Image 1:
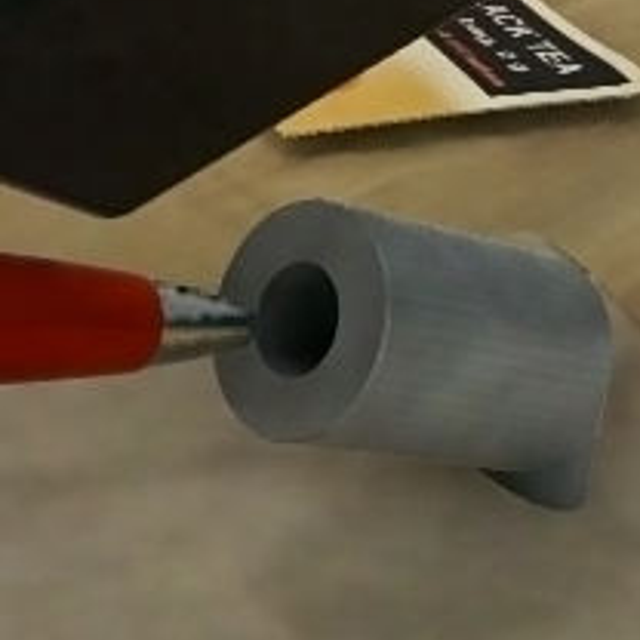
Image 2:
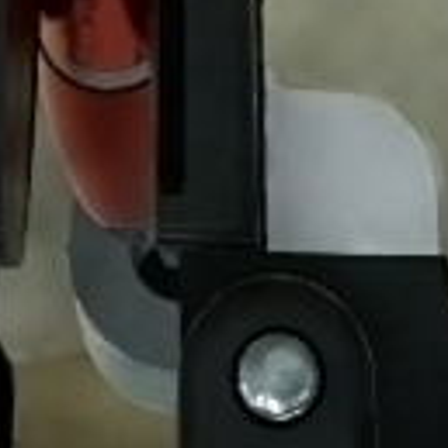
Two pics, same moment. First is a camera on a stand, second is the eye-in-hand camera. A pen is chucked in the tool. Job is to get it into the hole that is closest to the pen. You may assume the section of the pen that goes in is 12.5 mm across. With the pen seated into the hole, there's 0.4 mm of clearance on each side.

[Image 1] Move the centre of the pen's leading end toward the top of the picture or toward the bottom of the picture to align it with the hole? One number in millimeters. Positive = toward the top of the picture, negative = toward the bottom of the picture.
1.7
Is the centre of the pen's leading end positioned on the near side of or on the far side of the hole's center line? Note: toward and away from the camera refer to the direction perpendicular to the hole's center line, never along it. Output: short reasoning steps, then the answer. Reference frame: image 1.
Leading end at (247, 326), hole at (296, 319)
Gap along the axis ≈ 12.5 mm
Pushed straight in, it lands at (330, 341)
Its miss has a component of 37.8 px to the near side
Scale that way ≈ 6.27 px/mm
Offset = 37.8 / 6.27 = 6.0 mm
Final answer: near side
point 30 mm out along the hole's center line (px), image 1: (83, 280)
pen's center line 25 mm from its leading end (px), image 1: (49, 320)
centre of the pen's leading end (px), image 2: (130, 226)
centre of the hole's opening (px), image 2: (186, 243)
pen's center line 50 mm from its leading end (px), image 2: (111, 33)
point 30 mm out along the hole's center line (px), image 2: (189, 180)
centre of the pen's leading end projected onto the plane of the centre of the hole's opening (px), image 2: (132, 250)
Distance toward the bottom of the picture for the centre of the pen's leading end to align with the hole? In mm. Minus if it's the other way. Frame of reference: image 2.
-0.8
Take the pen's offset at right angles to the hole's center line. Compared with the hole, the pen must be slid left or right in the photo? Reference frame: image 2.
Right
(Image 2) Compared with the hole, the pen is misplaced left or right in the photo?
Left
